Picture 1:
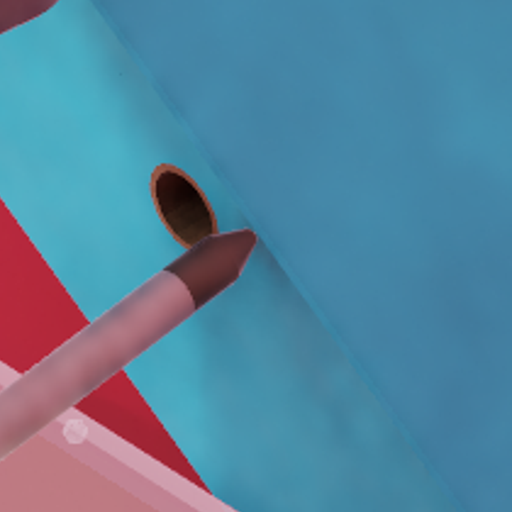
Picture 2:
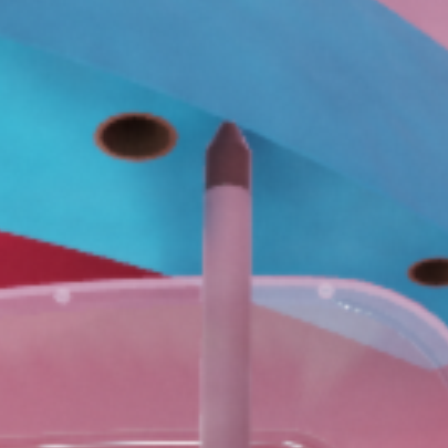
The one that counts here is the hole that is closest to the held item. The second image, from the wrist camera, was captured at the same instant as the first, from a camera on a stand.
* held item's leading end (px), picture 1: (252, 234)
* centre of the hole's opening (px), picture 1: (184, 209)
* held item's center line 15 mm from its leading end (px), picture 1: (128, 329)
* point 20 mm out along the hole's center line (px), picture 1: (14, 313)
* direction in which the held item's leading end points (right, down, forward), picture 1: [0.72, -0.55, 0.43]
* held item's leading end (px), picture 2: (228, 123)
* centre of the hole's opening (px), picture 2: (135, 137)
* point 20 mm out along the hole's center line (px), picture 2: (124, 290)
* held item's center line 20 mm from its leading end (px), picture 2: (226, 289)
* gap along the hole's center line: 0.6 mm
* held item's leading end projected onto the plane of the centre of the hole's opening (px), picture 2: (228, 119)
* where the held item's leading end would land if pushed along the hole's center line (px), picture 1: (257, 231)
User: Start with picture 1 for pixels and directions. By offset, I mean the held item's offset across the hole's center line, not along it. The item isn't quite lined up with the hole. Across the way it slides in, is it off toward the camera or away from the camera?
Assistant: toward
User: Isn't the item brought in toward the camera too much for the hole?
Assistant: Yes
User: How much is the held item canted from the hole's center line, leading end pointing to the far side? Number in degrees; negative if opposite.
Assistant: -5.0
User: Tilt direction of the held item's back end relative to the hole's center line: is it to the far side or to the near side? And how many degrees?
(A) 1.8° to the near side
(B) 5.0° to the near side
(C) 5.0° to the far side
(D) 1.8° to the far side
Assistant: C
